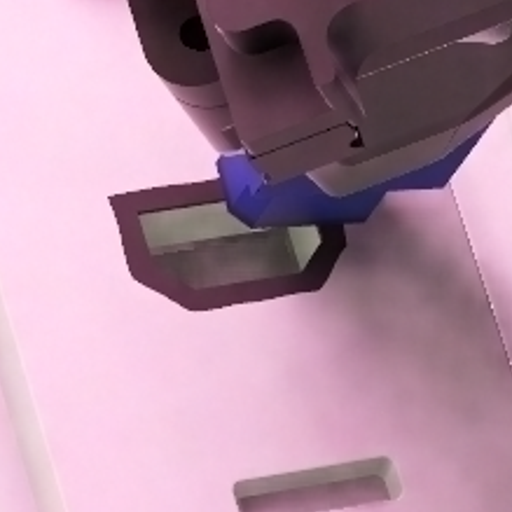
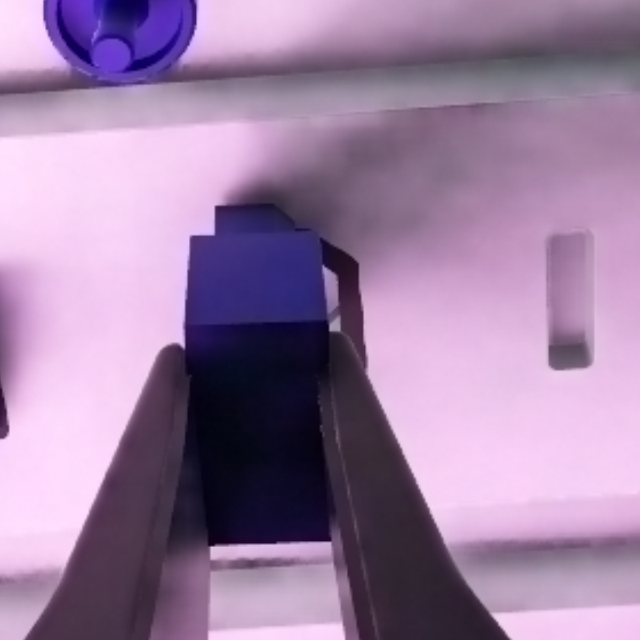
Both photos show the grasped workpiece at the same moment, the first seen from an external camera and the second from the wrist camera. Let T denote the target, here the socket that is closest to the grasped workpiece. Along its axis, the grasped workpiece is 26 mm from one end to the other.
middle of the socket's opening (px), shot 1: (234, 239)
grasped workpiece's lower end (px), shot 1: (299, 192)
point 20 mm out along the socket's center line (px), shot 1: (279, 143)
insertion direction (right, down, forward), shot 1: [-0.27, 0.48, 0.83]
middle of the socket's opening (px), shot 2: (294, 324)
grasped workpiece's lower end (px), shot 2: (257, 279)
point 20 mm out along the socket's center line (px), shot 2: (299, 462)
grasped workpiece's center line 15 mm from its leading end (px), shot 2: (259, 361)
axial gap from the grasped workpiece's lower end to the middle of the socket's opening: 2.1 mm
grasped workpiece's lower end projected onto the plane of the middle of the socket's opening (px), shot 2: (257, 267)
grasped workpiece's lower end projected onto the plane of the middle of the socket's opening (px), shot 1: (294, 202)
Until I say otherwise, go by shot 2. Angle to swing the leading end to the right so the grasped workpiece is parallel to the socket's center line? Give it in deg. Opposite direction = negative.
1
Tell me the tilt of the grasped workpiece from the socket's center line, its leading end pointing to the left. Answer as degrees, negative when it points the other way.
1
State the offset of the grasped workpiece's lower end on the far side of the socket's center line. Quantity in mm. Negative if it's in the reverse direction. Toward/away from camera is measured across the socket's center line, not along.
-7.1
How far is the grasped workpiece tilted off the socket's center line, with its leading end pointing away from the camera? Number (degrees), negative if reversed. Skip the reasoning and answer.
7
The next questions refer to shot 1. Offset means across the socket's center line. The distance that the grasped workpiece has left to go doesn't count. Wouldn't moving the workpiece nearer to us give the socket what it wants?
Yes
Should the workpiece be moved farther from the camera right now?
No
